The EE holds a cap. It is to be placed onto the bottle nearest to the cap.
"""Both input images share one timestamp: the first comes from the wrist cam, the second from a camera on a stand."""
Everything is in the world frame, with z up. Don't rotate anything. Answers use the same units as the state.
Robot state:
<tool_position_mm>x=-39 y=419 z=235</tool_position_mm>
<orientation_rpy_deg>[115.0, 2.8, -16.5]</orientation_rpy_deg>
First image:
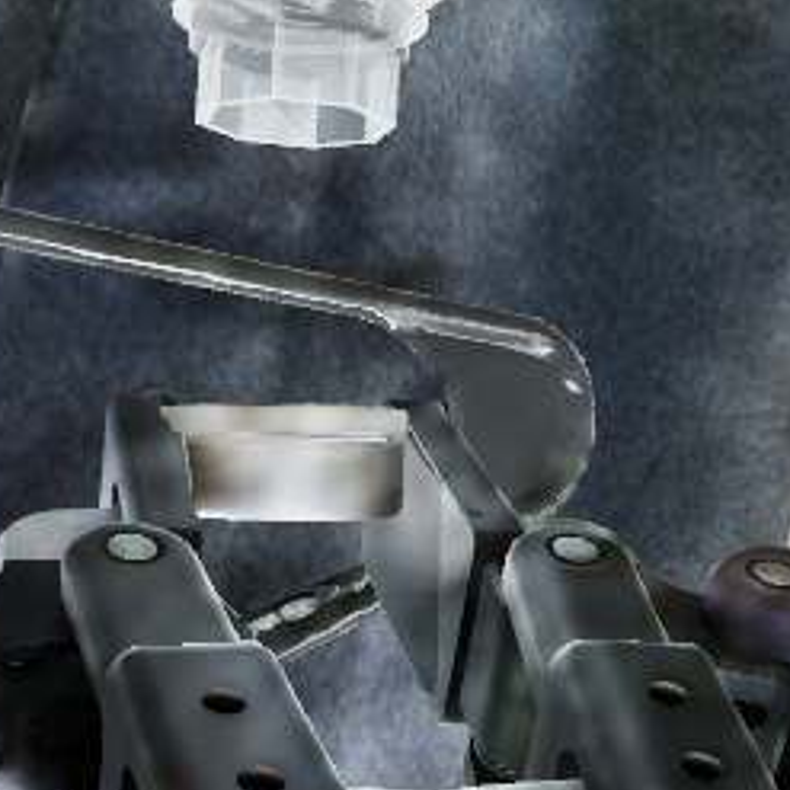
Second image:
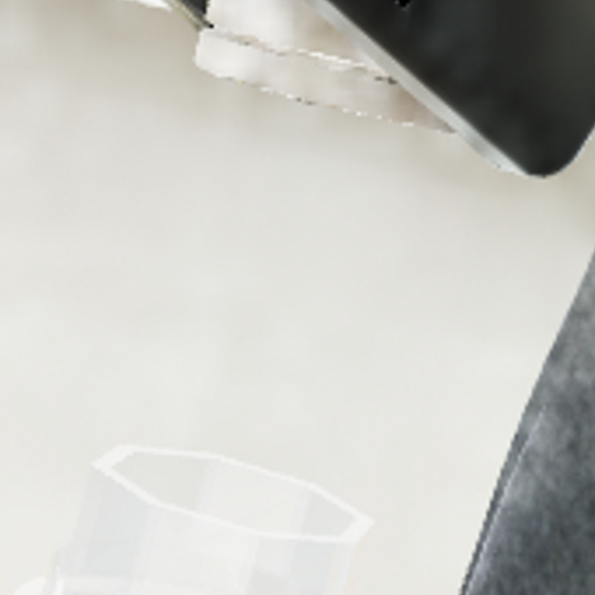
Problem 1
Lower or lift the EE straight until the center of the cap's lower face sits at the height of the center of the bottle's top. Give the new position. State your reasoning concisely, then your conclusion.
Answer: Now at x=-39 y=419 z=235
Move by x=0 y=0 z=-32
x: -39 + 0 = -39
y: 419 + 0 = 419
z: 235 - 32 = 203
Answer: x=-39 y=419 z=203
